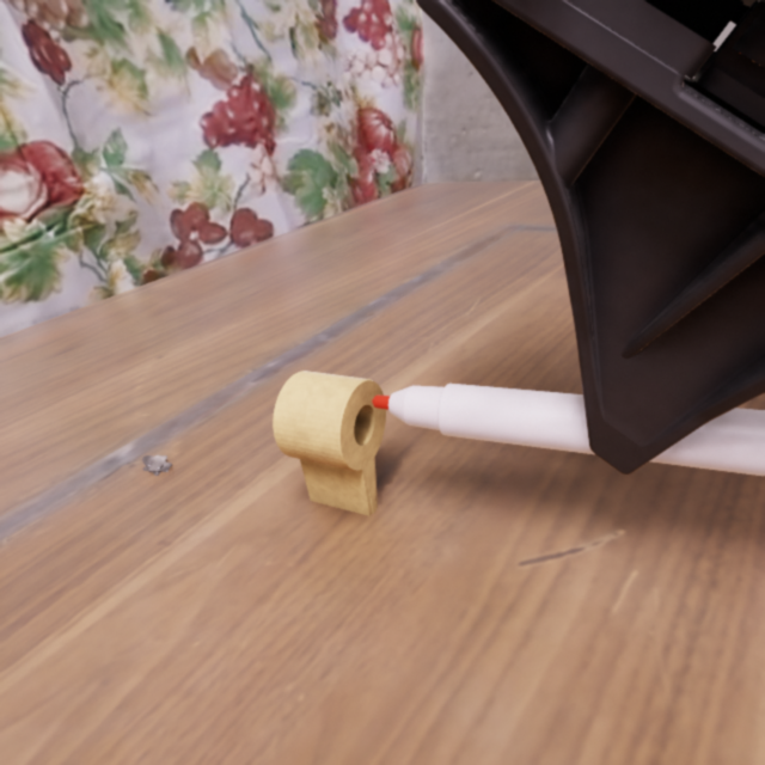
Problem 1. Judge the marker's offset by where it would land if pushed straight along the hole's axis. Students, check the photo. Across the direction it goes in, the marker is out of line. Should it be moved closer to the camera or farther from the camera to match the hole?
Farther
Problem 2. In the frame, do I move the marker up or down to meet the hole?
down
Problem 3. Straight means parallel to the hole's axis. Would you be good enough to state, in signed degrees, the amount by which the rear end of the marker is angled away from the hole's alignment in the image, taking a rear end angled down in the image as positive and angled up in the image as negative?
-2.1°
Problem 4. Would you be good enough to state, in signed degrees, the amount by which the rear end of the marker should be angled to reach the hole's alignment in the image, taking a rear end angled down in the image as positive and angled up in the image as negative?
+2.1°
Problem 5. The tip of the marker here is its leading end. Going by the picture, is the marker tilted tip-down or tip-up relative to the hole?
tip-down
